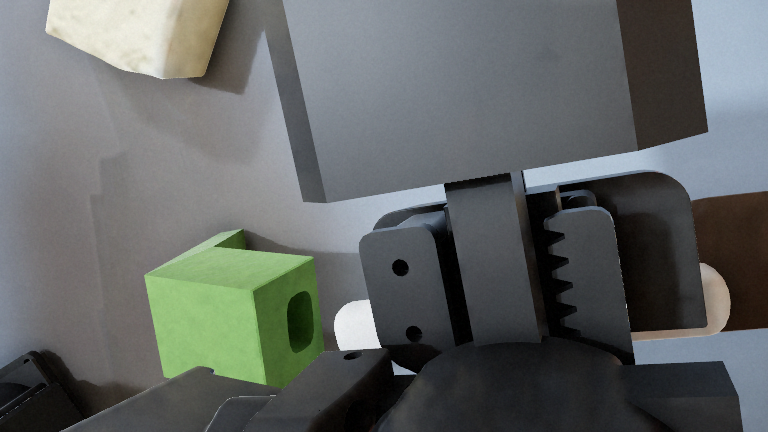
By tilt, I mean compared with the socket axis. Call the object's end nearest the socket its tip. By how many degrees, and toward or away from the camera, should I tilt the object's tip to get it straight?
6 degrees, away from the camera.

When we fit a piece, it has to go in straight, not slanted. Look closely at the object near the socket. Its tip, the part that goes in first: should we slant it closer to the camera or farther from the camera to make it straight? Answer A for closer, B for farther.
B

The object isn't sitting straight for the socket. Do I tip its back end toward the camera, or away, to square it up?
Toward

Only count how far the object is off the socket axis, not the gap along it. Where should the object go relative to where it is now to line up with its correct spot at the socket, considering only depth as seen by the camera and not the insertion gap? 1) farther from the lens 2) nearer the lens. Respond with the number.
2

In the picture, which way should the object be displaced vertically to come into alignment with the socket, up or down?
Up

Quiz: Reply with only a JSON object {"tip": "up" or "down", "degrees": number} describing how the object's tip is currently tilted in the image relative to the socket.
{"tip": "down", "degrees": 14}
